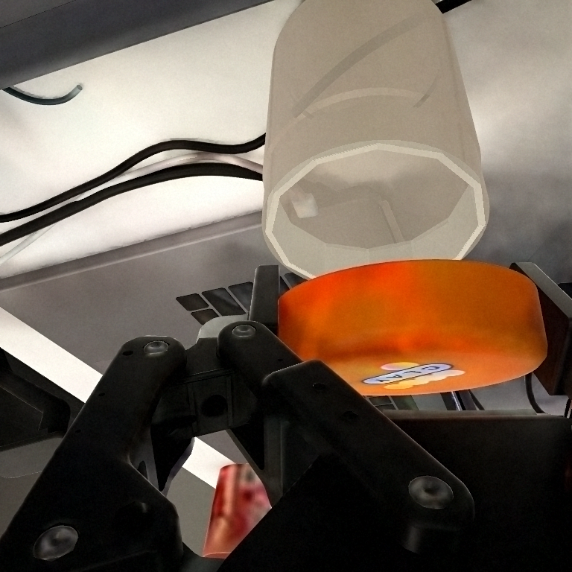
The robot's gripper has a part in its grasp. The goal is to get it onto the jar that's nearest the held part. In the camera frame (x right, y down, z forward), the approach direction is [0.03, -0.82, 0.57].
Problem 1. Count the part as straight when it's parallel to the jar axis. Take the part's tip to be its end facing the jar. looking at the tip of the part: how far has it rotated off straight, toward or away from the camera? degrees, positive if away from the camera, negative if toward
-15°
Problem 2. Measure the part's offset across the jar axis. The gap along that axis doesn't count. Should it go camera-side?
Yes.
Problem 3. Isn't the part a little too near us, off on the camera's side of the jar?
No
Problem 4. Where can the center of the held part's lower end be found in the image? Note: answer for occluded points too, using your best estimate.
[399, 308]
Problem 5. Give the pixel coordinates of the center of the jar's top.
[372, 228]
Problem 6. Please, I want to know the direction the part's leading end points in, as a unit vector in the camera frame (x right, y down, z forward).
[-0.01, -0.94, 0.35]
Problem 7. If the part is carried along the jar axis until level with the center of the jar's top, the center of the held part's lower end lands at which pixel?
[393, 243]
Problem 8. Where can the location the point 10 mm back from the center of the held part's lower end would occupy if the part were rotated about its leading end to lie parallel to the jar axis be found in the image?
[402, 339]
